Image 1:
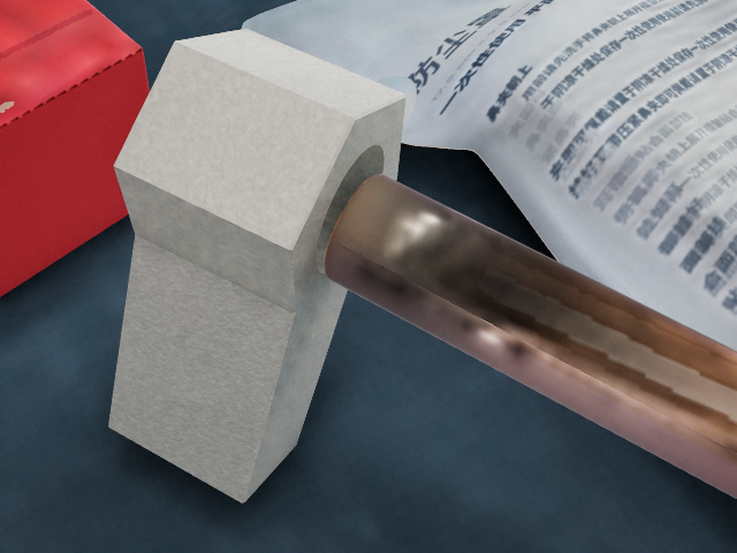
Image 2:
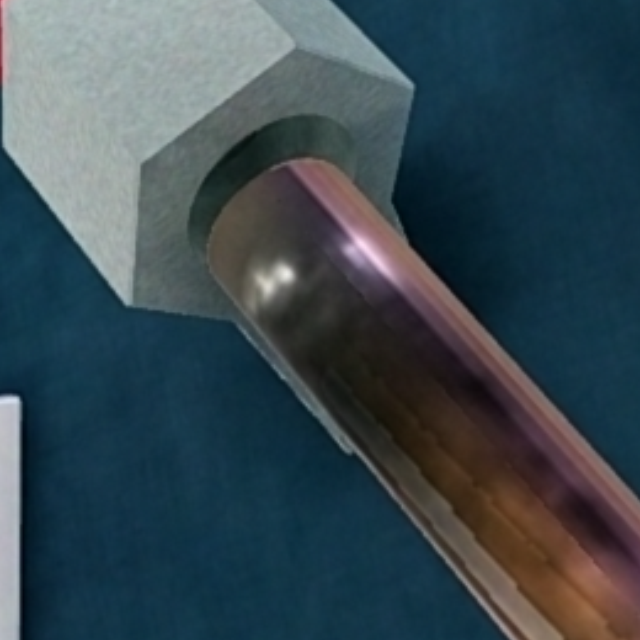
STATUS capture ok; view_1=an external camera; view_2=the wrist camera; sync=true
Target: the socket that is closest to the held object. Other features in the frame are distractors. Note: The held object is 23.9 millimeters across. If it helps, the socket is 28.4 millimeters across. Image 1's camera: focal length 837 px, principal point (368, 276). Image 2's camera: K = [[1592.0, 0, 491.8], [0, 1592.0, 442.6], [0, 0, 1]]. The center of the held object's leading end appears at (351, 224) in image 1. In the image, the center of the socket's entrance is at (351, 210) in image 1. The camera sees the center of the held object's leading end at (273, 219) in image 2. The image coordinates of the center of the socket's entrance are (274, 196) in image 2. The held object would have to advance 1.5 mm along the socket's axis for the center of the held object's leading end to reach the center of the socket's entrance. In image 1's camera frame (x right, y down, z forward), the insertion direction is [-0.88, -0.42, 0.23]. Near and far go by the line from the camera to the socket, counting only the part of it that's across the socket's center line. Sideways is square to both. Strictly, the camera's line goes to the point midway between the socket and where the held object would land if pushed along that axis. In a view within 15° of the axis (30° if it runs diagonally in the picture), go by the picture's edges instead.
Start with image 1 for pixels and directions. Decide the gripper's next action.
Tilt the held object's tail end 3° toward the top of the picture, pivoting on its leading end. Shift the held object 2.7 mm toward the top of the picture. Then slide it straight in.
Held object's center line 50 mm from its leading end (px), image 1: (576, 341)
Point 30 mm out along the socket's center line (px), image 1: (485, 271)
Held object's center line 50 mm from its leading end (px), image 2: (480, 459)
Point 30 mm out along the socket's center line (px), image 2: (391, 330)
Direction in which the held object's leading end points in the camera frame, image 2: [-0.60, -0.69, 0.40]
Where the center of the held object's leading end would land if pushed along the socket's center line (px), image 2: (267, 212)
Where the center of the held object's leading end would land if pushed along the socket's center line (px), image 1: (344, 221)
